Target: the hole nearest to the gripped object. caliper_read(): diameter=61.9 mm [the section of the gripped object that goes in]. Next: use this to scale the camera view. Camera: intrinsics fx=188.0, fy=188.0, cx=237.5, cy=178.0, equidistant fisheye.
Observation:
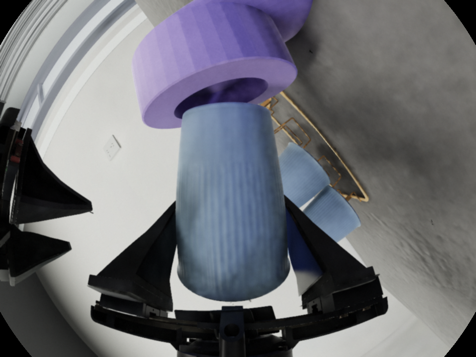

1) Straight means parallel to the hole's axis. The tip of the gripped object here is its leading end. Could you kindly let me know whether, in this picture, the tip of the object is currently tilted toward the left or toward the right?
The tip is tilted toward the right.

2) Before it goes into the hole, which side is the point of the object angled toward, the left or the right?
It's angled toward the right.
